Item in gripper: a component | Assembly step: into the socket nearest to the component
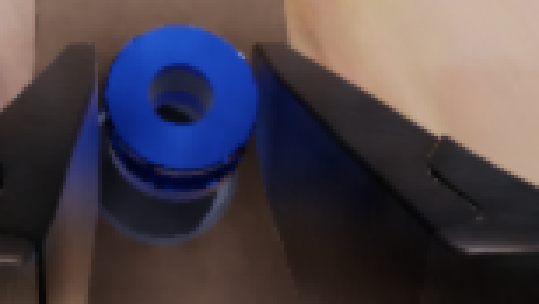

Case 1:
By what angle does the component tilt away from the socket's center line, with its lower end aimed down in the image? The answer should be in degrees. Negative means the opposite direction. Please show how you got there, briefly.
Lower end at (175, 130)
10 mm back along its center line: (179, 105)
If it were straight, that would be at (187, 112)
The difference has a component of 6.9 px up in the image
At about 7.41 px/mm, that's 6.9 / 7.41 = 0.9 mm
Its upper end leans asin(0.9 / 10) = 5° that way, so its lower end points down in the image
Answer: 5
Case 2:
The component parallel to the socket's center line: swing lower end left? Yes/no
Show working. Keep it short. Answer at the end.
Lower end at (175, 130)
10 mm back along its center line: (179, 105)
If it were straight, that would be at (187, 112)
The difference has a component of 7.9 px left
At about 7.4 px/mm, that's 7.9 / 7.4 = 1.1 mm
Its upper end leans asin(1.1 / 10) = 6° that way, so its lower end points right
Answer: yes
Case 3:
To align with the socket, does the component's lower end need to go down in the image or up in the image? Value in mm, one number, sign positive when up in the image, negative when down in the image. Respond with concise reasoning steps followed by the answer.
Lower end at (175, 130), socket at (159, 158)
Gap along the axis ≈ 8.2 mm
Pushed straight in, it lands at (166, 143)
Its miss has a component of 15.1 px up in the image
Scale that way ≈ 6.61 px/mm
Offset = 15.1 / 6.61 = 2.3 mm
Answer: -2.3
